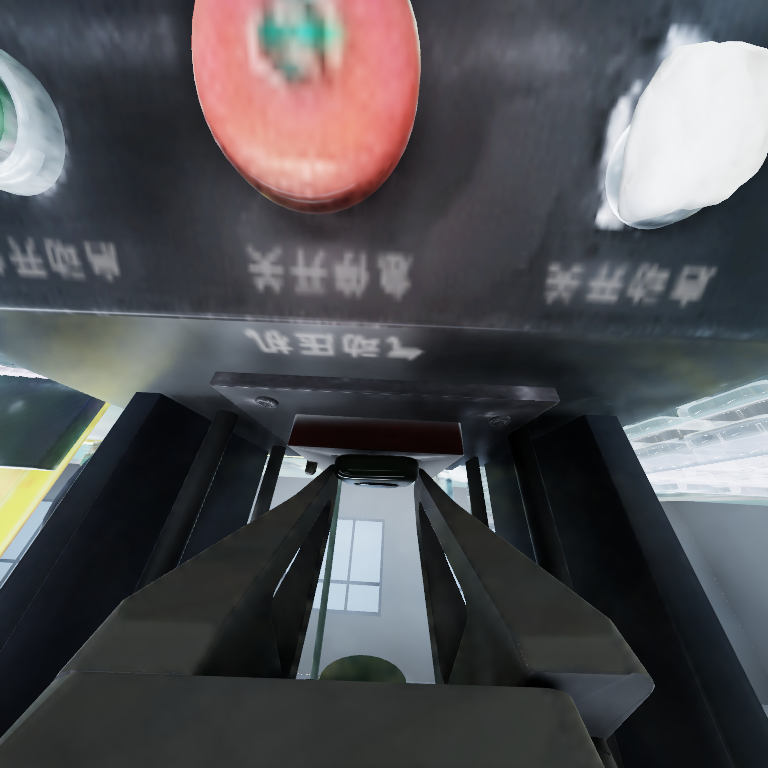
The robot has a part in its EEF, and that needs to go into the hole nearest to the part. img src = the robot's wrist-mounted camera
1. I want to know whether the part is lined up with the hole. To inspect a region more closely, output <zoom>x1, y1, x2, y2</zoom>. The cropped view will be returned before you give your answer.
<zoom>250, 270, 500, 520</zoom>
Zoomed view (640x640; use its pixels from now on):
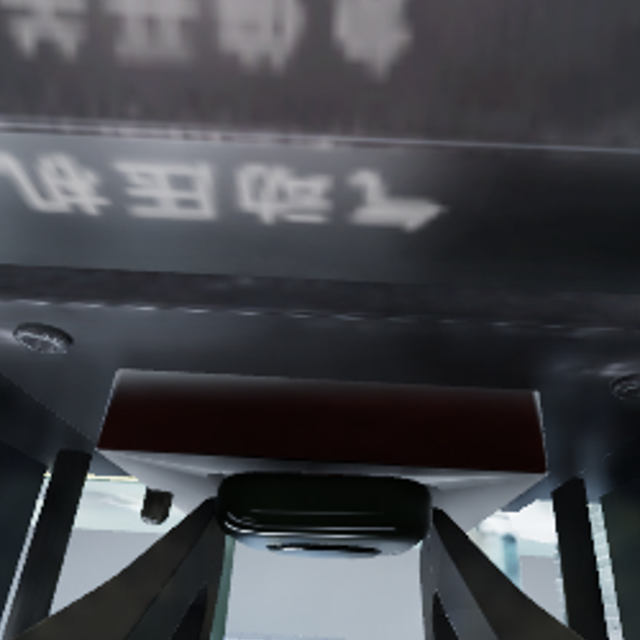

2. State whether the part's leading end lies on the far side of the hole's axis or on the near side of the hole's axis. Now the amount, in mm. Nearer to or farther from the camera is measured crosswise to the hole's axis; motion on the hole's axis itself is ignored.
Can't tell exactly from this view: somewhere between 22.0 mm to the near side and 8.0 mm to the near side. A closer look or another angle would help.

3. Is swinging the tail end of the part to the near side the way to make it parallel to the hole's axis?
yes
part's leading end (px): (326, 493)
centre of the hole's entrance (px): (324, 502)
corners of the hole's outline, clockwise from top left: (197, 470), (446, 483), (415, 525), (238, 515)
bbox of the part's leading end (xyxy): [211, 467, 436, 511]
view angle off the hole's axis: 80°
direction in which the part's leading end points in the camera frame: [0.03, -0.88, 0.48]
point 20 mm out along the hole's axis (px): (318, 600)
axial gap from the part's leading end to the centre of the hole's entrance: 1.2 mm
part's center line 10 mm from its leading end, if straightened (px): (323, 546)
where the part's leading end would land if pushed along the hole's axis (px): (327, 487)
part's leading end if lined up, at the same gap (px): (324, 507)
